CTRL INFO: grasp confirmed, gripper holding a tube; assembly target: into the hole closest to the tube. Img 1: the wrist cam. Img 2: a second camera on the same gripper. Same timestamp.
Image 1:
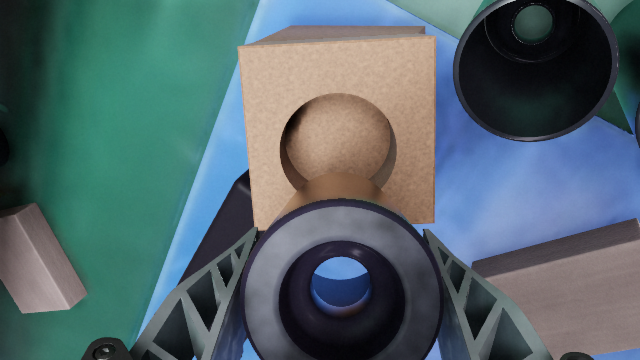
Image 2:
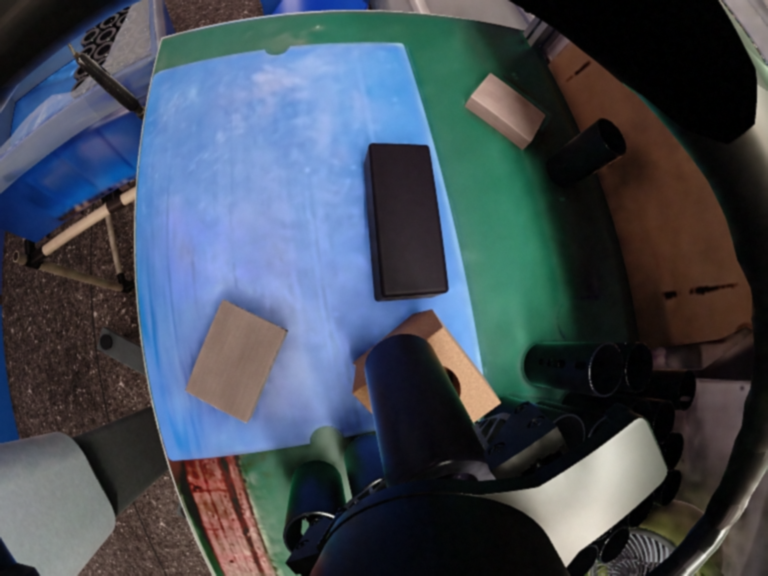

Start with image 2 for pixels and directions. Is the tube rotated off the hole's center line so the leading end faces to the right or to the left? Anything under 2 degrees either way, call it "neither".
left
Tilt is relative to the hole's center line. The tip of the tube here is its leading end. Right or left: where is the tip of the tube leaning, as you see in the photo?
left
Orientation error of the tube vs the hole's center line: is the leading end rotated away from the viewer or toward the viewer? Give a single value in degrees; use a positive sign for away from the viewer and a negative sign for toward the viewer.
-11
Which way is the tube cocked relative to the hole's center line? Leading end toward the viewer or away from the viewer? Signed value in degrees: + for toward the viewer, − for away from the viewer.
11
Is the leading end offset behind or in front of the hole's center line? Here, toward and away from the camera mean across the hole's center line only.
in front
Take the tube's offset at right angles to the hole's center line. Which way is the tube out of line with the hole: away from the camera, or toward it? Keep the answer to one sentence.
It is out of line toward the camera.
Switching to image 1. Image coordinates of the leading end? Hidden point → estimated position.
(339, 228)
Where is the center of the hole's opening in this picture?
(338, 151)
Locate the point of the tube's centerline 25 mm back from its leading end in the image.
(339, 238)
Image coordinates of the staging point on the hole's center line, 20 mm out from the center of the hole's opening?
(338, 163)
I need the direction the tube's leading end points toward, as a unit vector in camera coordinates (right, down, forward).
[0.03, -0.08, 1.00]
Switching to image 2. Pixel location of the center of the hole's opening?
(427, 394)
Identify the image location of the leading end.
(400, 365)
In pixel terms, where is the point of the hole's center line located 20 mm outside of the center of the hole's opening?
(430, 407)
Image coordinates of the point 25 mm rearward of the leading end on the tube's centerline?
(408, 386)
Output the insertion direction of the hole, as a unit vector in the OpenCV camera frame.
[-0.02, -0.19, 0.98]
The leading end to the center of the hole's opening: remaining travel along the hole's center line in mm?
5 mm
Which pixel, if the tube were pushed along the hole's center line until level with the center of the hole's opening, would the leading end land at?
(400, 362)
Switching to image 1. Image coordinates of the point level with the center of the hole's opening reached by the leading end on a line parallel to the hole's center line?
(339, 224)
